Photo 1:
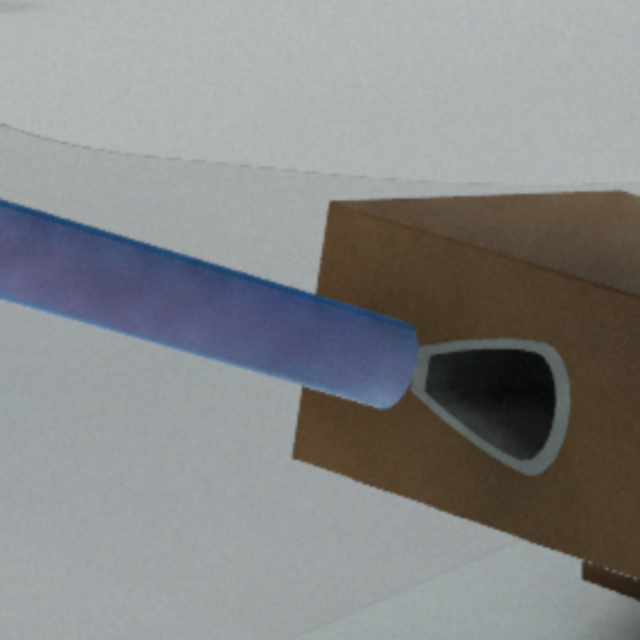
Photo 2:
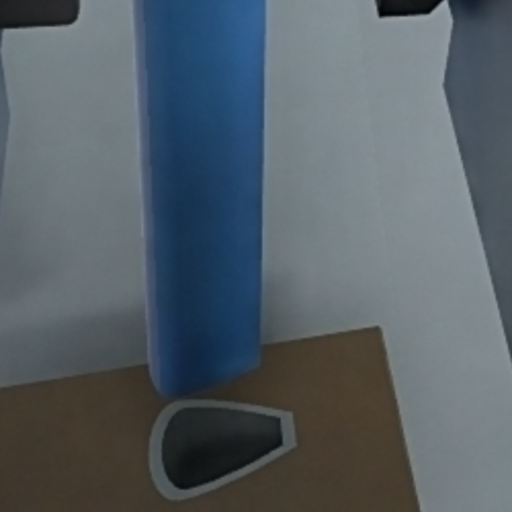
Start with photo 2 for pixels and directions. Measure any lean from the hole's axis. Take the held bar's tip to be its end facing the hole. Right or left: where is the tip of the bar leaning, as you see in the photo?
left
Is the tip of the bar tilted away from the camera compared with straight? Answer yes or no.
yes
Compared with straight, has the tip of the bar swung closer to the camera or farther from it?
farther
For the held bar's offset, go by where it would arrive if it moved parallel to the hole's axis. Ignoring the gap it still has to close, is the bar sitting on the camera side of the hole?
Yes
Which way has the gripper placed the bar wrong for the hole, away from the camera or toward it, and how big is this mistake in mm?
Toward the camera, 4.4 mm.
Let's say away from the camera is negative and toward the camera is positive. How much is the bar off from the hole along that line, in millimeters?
+4.4 mm
